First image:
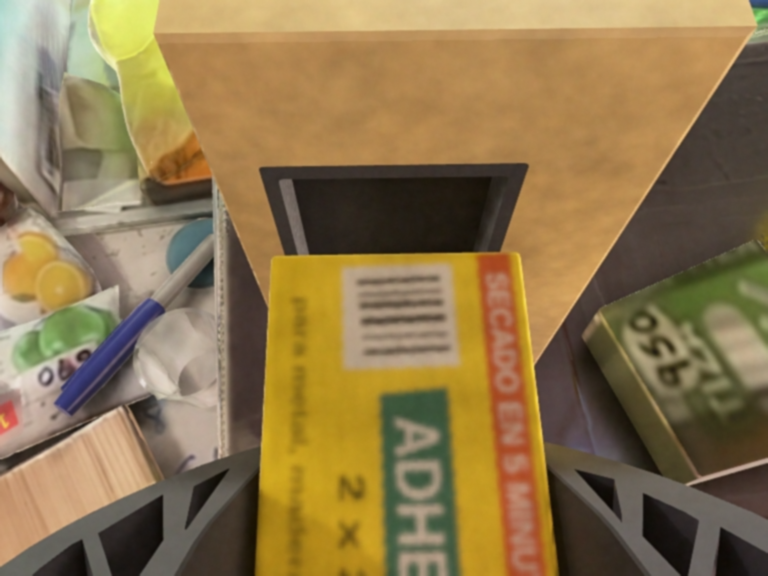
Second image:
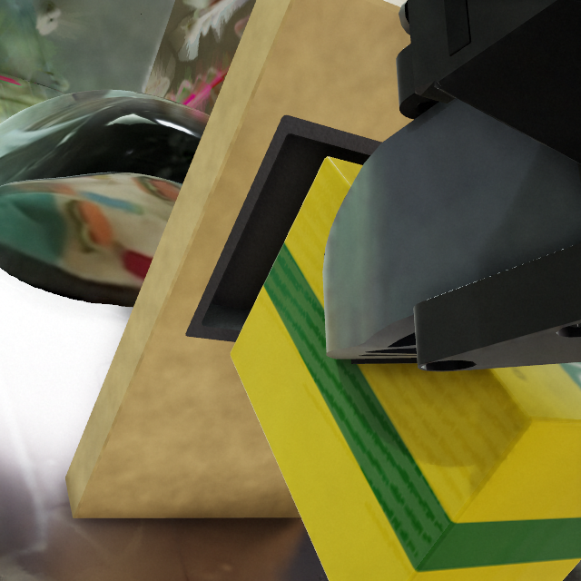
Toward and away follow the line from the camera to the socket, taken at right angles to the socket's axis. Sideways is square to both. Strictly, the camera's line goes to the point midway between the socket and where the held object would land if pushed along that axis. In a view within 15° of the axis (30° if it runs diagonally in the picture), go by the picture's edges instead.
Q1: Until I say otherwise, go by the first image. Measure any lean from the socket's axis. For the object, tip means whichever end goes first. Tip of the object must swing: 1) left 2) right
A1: 2
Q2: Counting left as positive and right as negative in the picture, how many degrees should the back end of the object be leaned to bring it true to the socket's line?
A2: 2°
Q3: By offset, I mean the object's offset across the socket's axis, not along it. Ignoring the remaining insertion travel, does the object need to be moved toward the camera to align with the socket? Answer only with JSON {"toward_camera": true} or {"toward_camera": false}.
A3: {"toward_camera": false}
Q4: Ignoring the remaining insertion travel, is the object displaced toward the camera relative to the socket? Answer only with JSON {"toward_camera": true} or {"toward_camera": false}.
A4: {"toward_camera": true}
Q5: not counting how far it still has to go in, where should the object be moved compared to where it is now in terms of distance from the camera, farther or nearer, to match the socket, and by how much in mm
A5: farther, 5 mm
